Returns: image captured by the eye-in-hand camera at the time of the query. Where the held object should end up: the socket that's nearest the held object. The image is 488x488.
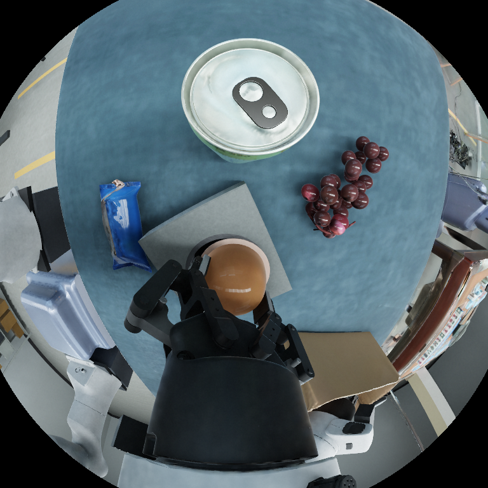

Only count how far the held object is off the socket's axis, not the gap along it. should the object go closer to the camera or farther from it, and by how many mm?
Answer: farther from the camera, 3.6 mm
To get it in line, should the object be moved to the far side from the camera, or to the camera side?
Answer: To the far side from the camera, 3.6 mm.
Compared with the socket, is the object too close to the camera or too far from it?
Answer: Too close
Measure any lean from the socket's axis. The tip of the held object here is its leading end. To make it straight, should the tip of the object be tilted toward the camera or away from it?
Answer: The tip should be tilted 2.7° toward the camera.
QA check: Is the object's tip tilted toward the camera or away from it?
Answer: The tip is tilted 2.7° away from the camera.
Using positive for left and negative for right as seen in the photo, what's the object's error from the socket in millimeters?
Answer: -7.7 mm
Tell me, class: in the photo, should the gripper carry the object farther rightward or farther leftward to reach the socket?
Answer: It should carry it farther leftward.
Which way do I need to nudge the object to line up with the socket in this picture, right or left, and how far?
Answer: Left, 7.7 mm
